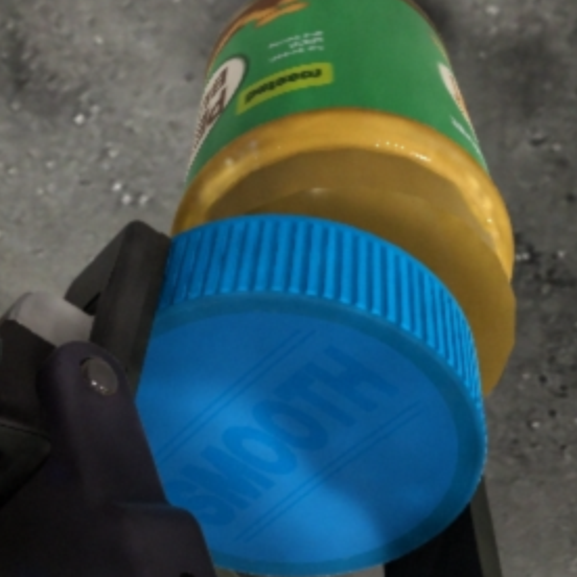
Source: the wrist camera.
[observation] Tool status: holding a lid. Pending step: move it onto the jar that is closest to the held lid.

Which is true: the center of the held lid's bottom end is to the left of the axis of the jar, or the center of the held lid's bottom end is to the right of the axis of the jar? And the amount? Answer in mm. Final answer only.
12 mm left

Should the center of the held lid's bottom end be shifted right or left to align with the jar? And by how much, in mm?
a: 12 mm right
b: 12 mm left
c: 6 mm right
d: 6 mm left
a

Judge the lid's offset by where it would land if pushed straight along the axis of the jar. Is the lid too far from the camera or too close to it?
Too far from the camera, by 2 mm.

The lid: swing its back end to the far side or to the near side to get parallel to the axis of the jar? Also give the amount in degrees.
4° to the near side

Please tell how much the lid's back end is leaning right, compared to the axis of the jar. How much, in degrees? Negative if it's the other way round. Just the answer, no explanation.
-4

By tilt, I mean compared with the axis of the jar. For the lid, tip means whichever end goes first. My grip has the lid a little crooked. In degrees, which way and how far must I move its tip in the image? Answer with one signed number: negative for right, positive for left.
4°

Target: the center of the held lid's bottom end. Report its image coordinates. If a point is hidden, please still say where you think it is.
(284, 368)

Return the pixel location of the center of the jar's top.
(344, 334)

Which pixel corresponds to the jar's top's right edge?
(517, 330)

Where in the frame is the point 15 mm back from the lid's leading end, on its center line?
(278, 427)

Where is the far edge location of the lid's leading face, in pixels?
(291, 493)

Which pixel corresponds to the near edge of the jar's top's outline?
(343, 183)

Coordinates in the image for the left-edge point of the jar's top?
(173, 338)

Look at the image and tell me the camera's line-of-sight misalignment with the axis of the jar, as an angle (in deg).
38

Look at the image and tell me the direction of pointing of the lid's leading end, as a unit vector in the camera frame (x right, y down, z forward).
[0.08, -0.56, 0.82]

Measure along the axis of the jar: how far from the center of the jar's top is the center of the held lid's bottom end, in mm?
7 mm

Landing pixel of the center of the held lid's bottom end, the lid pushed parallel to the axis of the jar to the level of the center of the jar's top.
(284, 344)
